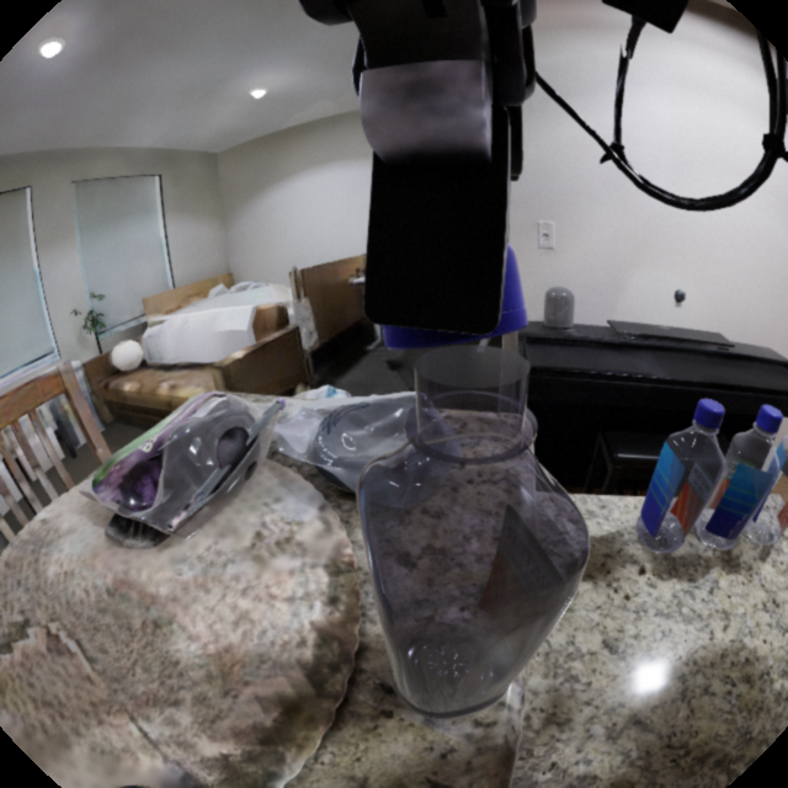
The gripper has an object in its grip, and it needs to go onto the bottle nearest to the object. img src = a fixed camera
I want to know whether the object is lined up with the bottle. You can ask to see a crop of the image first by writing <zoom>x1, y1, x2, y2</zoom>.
<zoom>330, 190, 590, 450</zoom>
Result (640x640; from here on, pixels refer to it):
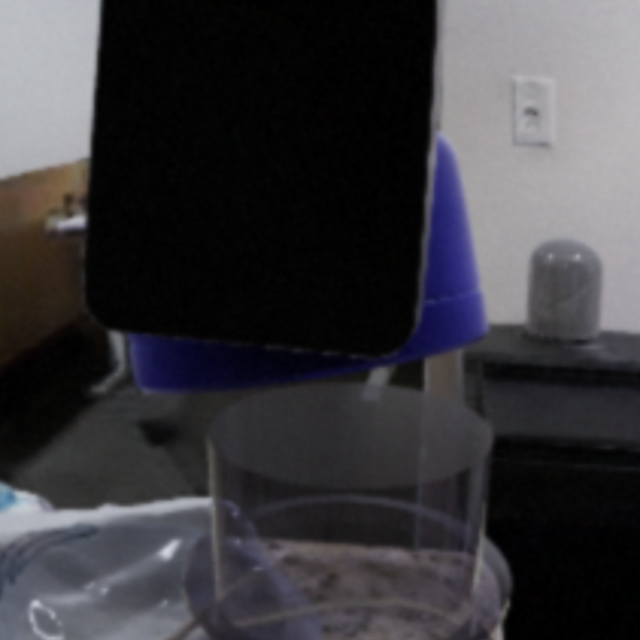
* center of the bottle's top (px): [350, 427]
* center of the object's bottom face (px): [312, 358]
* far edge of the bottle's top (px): [348, 382]
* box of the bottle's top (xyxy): [207, 382, 492, 489]
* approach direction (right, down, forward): [0.07, 0.90, 0.43]
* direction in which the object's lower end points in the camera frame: [0.19, 0.96, 0.23]
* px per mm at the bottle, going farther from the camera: 4.1
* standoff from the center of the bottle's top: 0.6 cm
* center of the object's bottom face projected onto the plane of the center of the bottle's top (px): [313, 426]

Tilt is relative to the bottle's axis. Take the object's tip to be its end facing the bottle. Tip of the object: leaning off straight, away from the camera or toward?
Toward

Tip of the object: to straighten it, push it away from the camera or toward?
Away

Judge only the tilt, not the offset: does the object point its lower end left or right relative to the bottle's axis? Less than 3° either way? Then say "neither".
right
